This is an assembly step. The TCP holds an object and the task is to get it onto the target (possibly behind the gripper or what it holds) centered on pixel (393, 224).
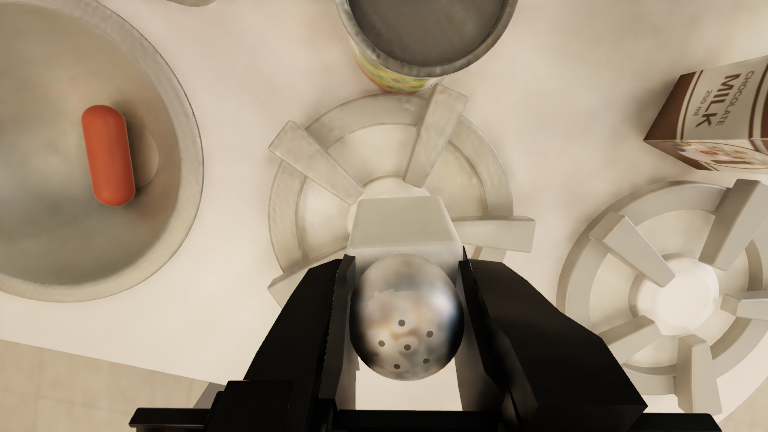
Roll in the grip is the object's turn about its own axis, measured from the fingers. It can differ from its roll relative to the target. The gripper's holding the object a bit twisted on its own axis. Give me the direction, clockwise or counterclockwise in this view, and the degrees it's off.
Counterclockwise, 2°
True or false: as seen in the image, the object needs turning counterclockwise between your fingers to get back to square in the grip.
False
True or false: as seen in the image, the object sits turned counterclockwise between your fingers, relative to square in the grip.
True
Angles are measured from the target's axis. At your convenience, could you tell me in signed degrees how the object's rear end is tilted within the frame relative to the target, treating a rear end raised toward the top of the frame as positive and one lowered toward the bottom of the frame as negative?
-2°
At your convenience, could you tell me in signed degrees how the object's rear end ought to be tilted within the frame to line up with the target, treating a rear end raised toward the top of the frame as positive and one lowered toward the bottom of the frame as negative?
+2°
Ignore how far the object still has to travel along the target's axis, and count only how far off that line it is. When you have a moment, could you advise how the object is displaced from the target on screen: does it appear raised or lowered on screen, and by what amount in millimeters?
Raised, 3.3 mm
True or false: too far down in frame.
False
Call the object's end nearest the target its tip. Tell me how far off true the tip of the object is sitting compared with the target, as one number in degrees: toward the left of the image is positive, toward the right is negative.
-4°
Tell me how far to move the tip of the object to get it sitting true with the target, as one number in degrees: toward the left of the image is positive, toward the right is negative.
4°
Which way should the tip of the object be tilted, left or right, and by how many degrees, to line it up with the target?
Left, 4 degrees
